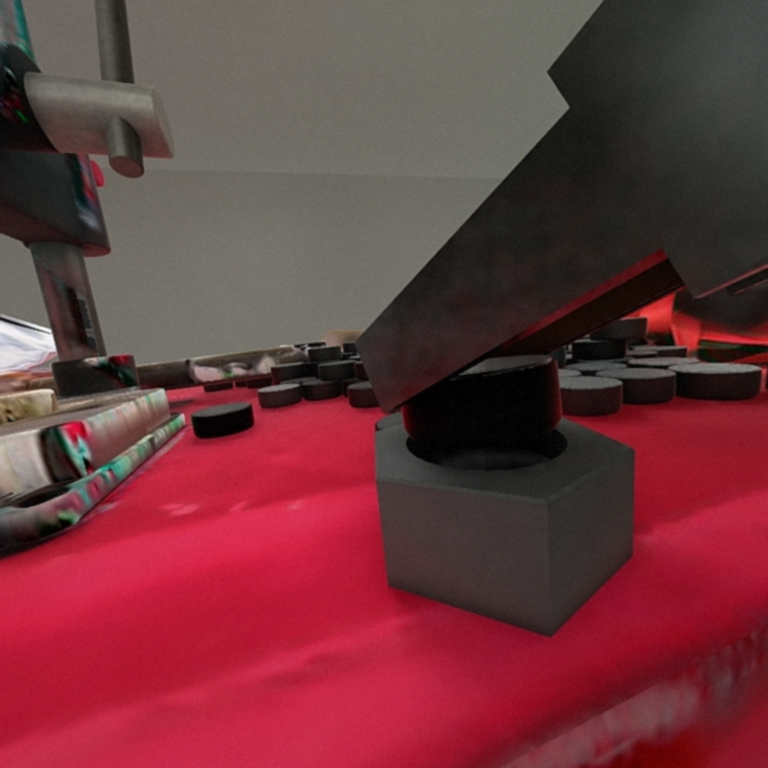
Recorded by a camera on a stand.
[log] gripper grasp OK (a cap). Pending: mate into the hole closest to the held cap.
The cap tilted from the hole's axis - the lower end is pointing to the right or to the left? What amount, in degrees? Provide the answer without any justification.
Right, 4°
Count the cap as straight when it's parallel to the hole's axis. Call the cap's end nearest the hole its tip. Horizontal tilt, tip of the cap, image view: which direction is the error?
Right
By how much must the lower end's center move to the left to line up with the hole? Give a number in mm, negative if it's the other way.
-0.3
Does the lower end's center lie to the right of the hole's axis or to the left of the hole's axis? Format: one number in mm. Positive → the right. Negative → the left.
-0.3
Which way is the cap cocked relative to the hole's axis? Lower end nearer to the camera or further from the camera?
Nearer
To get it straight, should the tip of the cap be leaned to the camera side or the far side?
Lean it 2° to the far side.
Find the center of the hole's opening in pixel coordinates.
[480, 437]
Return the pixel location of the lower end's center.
[479, 424]
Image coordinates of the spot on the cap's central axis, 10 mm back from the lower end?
[473, 383]
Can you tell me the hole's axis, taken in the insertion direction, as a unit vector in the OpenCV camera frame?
[0.10, 0.98, 0.16]
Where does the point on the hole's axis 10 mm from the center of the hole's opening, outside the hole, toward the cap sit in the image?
[478, 396]
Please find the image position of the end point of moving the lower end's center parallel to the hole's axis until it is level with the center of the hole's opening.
[479, 437]
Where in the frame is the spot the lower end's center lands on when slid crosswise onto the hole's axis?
[480, 424]
